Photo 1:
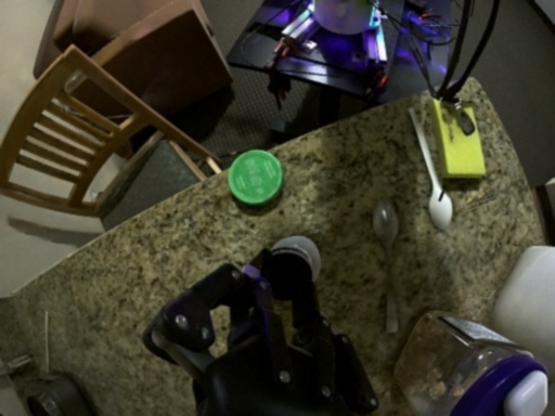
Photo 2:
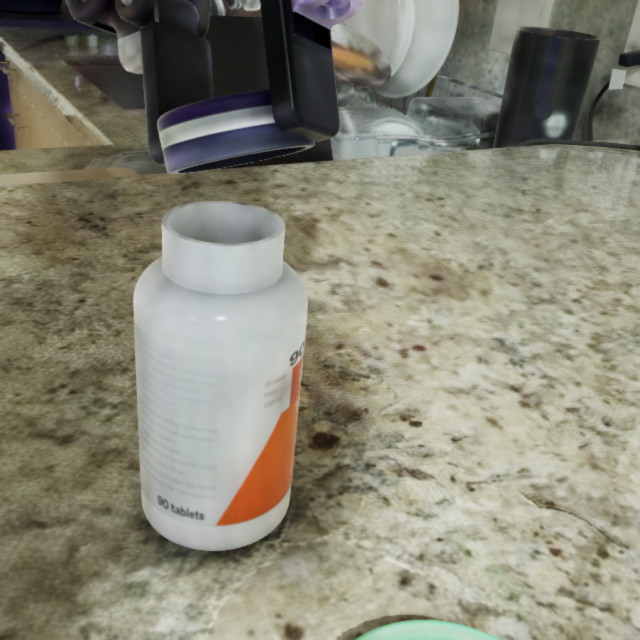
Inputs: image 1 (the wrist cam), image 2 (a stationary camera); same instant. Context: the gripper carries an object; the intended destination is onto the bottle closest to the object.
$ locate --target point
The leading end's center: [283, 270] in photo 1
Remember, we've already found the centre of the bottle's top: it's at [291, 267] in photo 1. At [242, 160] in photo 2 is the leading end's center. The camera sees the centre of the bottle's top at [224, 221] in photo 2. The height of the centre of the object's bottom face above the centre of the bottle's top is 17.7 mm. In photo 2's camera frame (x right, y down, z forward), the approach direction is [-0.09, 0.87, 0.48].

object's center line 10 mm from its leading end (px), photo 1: [285, 276]
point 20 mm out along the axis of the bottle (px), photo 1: [289, 270]
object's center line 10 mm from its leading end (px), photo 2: [234, 122]
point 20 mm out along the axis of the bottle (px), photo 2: [226, 150]
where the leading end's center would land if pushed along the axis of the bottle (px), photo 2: [239, 222]
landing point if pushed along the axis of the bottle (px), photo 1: [286, 267]

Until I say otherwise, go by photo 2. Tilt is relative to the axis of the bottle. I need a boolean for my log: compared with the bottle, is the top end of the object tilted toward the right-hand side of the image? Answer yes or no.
no

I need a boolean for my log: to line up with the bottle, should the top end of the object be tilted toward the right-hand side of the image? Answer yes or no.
yes

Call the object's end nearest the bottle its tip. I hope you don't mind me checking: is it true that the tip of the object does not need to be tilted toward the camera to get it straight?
Yes

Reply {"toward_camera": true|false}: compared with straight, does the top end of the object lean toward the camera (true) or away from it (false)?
{"toward_camera": false}
